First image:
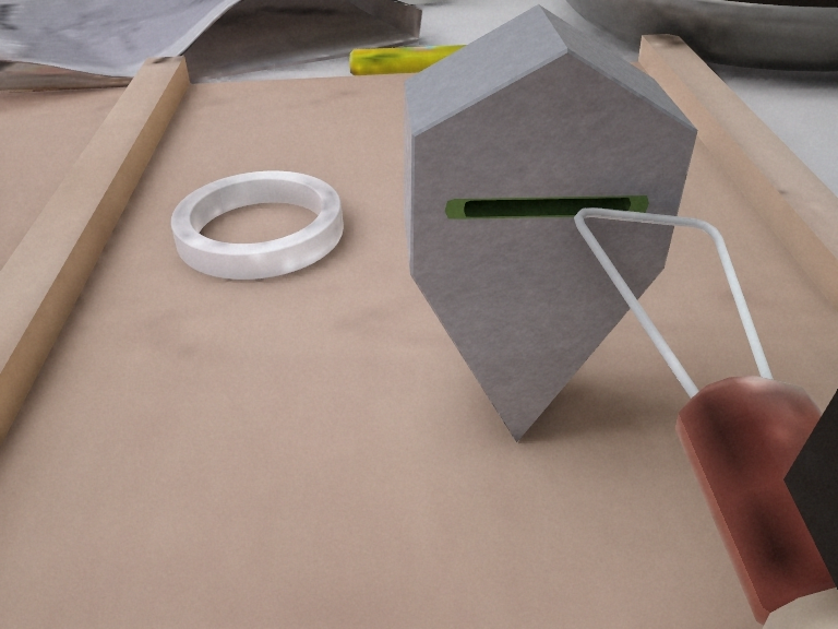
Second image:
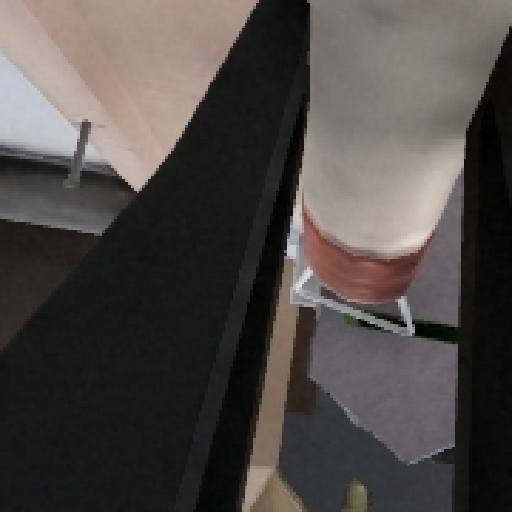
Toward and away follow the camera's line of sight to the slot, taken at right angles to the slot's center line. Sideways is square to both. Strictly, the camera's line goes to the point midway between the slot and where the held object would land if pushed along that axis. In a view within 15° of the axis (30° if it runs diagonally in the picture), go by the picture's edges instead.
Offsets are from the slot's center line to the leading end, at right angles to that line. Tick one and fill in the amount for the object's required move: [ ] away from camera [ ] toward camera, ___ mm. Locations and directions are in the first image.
Toward camera, 11.0 mm

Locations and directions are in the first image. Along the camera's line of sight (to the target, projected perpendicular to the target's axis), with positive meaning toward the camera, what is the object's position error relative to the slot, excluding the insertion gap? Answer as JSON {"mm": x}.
{"mm": -11.0}

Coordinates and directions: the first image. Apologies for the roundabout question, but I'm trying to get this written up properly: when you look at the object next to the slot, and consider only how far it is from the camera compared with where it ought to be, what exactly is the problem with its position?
It's too far from the camera

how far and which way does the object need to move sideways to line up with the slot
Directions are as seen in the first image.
16.9 mm left

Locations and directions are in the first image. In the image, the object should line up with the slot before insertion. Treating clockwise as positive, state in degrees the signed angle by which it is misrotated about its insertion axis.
+11°

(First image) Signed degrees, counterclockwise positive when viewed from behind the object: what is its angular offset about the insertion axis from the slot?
-11

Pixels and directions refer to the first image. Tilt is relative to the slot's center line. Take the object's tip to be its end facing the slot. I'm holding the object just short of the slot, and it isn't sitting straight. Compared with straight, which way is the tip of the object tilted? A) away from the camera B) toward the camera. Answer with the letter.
B
